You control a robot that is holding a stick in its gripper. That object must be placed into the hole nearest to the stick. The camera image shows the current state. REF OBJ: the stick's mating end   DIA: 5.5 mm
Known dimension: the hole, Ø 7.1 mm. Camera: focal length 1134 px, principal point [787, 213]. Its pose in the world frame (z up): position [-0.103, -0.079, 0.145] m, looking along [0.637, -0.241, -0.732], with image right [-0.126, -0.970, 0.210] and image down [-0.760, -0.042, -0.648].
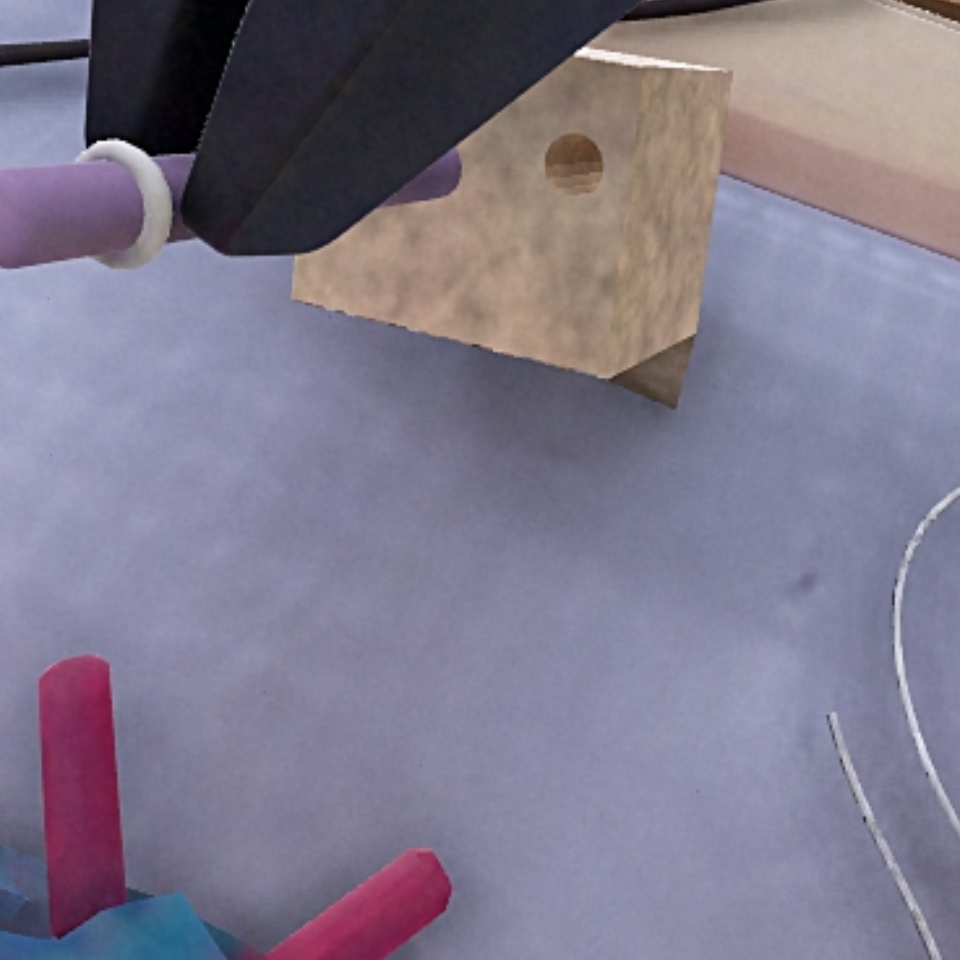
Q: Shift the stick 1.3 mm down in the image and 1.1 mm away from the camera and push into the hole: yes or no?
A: Yes. It's already straight, so go ahead.

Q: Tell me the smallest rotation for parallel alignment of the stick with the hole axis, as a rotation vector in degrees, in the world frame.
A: [2, 1, 1]

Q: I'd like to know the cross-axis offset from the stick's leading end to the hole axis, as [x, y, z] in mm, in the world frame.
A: [-0.7, 0.7, -1.4]

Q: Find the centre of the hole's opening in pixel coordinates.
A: [573, 165]

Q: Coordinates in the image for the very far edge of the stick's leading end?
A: [413, 168]

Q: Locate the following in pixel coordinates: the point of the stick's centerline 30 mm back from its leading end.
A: [145, 202]

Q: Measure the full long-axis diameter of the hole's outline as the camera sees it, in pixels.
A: 66 px

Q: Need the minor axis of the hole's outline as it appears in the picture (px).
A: 58 px

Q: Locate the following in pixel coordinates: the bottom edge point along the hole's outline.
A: [577, 198]

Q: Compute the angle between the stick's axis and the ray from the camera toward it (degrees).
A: 36.4°

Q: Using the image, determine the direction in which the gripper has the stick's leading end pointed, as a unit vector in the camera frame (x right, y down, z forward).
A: [0.33, -0.12, 0.94]

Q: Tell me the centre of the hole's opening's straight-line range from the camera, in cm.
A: 12.7 cm

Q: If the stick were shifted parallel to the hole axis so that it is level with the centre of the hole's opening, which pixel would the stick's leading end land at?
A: [581, 152]
